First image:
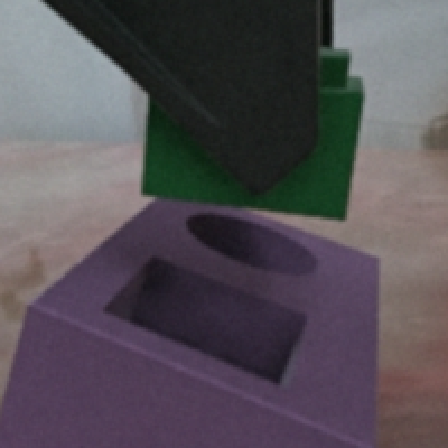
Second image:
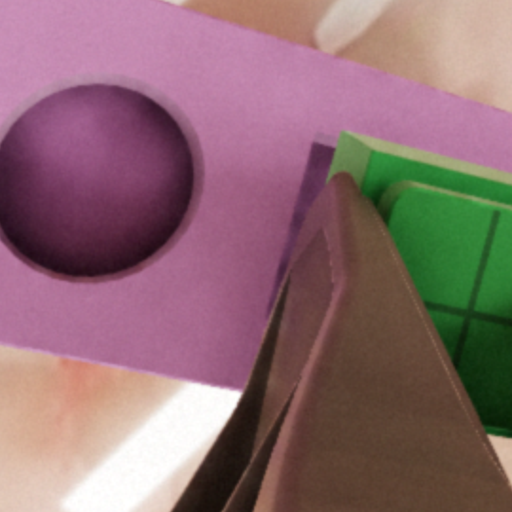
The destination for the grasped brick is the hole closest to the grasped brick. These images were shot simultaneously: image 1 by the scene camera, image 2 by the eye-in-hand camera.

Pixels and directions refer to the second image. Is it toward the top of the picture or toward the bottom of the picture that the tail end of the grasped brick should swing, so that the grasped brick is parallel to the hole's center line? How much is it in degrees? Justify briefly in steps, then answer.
Leading end at [413, 260]
20 mm back along its center line: [458, 303]
If it were straight, that would be at [468, 268]
The difference has a component of 35.8 px toward the bottom of the picture
At about 8.23 px/mm, that's 35.8 / 8.23 = 4.3 mm
Its tail end leans asin(4.3 / 20) = 12° that way, so its leading end points toward the top of the picture
Answer: up, 12°

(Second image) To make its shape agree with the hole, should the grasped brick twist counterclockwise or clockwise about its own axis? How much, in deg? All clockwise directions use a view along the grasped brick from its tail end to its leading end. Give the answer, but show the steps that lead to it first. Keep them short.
Across its leading end, its midline runs from [383, 366] to [442, 155]
Matched to the hole, that would run from [380, 365] to [445, 156]
So it's rolled about 2° counterclockwise
Answer: clockwise, 2°

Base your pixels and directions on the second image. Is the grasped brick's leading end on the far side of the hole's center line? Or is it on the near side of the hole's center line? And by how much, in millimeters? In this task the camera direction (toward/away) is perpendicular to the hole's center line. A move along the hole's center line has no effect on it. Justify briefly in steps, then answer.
The second image: leading end at [413, 260], hole at [379, 248]
The first image: leading end at [250, 187], hole at [211, 313]
Let g be the gap along the axis, d the offset away from the second image's camera, and s the offset downward in the second image
s ≈ 1.0 mm
In the second image it looks 5.1 mm out along the axis: 0.32 g + 0.95 d - 0.01 s = 5.1
In the first image it looks 23.0 mm out along the axis: 0.92 g - 0.4 d - 0.01 s = 23.0
Solving: g = 23.9 mm, d = -2.7 mm
Answer: near side, 2.7 mm

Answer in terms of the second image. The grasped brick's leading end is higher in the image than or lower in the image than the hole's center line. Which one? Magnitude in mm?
lower, 1.0 mm
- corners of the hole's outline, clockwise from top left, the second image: [315, 130], [483, 180], [443, 365], [262, 325]
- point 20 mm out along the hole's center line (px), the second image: [421, 254]
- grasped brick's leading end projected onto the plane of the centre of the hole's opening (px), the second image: [364, 252]
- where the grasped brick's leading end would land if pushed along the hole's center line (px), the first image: [207, 305]
